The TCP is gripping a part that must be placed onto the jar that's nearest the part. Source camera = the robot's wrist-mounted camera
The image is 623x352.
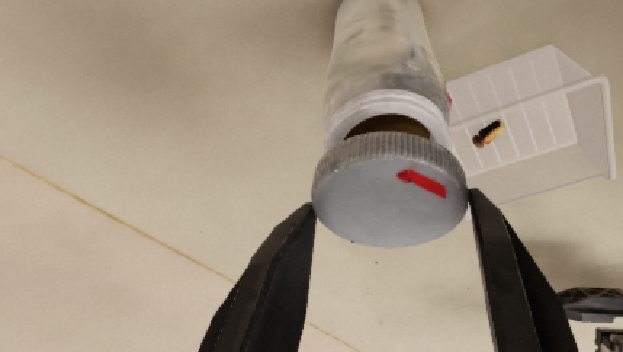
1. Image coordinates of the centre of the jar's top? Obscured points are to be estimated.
(387, 153)
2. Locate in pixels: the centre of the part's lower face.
(388, 183)
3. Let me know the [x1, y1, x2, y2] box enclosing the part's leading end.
[314, 130, 465, 225]
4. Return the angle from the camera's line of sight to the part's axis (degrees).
54°
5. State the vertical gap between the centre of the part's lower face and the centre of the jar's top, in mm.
8.4 mm
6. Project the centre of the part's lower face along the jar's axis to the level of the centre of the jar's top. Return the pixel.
(387, 164)
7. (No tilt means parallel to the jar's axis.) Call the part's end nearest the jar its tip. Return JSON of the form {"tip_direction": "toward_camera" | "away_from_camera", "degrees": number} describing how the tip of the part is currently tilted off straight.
{"tip_direction": "toward_camera", "degrees": 5}
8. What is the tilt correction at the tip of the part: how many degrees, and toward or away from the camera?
5° away from the camera
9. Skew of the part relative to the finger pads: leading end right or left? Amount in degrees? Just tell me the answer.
left, 1°
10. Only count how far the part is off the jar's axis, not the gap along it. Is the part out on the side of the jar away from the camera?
Yes
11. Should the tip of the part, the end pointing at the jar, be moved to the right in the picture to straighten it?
No
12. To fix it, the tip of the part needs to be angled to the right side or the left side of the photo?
It needs to be angled to the left side.
